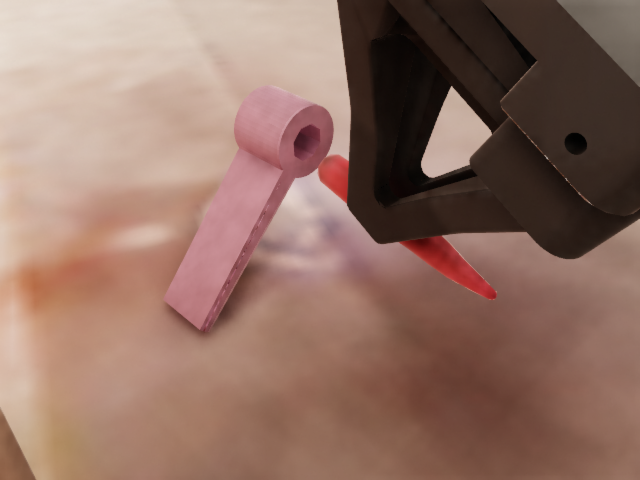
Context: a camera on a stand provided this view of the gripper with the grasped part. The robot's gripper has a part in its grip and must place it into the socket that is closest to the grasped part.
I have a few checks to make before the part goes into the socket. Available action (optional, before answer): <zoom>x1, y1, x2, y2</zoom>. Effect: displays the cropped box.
<zoom>270, 80, 390, 200</zoom>
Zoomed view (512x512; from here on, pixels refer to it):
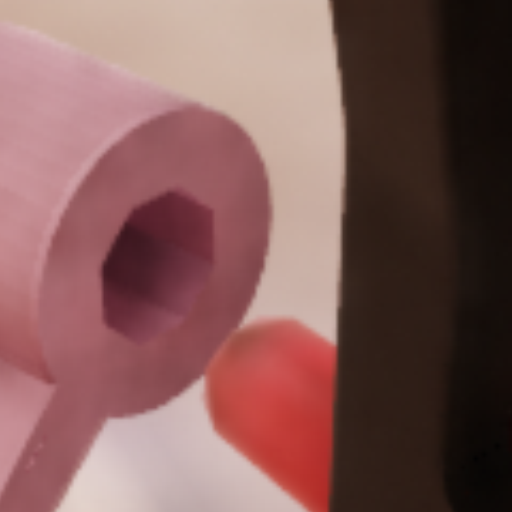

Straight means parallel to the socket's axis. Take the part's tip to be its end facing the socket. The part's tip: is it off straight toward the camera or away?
Toward, by 10°.

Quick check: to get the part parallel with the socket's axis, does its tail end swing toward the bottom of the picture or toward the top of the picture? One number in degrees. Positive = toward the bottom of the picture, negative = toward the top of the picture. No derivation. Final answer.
-11

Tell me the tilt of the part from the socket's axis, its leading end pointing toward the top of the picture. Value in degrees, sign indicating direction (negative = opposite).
11

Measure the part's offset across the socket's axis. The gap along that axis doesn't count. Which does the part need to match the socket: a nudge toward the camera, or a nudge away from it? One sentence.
It needs a nudge toward the camera.

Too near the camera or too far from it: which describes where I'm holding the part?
Too far from it.

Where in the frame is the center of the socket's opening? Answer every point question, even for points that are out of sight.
(158, 266)

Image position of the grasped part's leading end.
(220, 345)

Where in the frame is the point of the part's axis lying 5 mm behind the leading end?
(274, 387)

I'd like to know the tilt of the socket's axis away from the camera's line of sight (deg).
50

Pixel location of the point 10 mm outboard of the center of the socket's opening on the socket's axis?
(266, 317)

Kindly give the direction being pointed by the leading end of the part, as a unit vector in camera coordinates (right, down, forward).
[-0.70, -0.60, 0.39]

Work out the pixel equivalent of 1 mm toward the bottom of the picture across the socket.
15.2

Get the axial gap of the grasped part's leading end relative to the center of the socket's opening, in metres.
0.0054

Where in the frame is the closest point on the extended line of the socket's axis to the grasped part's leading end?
(216, 293)

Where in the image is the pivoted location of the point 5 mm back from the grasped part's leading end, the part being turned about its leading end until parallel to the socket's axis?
(275, 372)

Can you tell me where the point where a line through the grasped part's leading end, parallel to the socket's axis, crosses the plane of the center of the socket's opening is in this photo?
(163, 317)

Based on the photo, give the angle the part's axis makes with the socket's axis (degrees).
15
